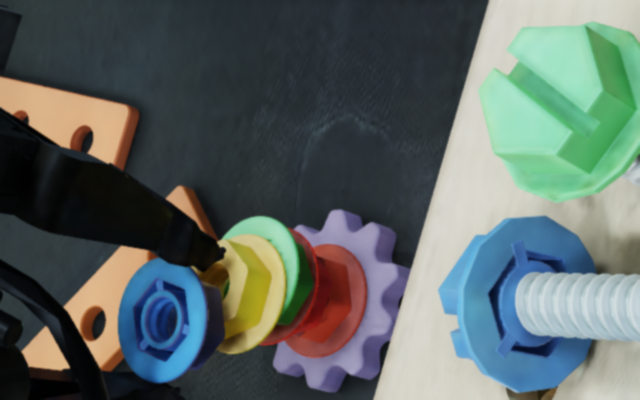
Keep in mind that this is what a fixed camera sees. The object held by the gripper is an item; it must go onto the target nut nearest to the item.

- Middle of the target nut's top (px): x=212, y=285
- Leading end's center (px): x=192, y=322
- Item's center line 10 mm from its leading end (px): x=166, y=320
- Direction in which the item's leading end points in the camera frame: [0.66, 0.12, 0.74]
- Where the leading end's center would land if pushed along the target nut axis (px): x=196, y=323
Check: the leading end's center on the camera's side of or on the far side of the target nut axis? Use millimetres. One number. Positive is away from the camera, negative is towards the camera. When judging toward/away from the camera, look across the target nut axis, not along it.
1.9
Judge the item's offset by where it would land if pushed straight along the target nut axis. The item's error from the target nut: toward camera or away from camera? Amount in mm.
Away from camera, 1.9 mm.
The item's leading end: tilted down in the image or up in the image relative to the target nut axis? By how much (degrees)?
Up, 7°
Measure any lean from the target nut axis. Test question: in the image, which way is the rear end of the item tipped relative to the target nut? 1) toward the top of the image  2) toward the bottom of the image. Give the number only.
2
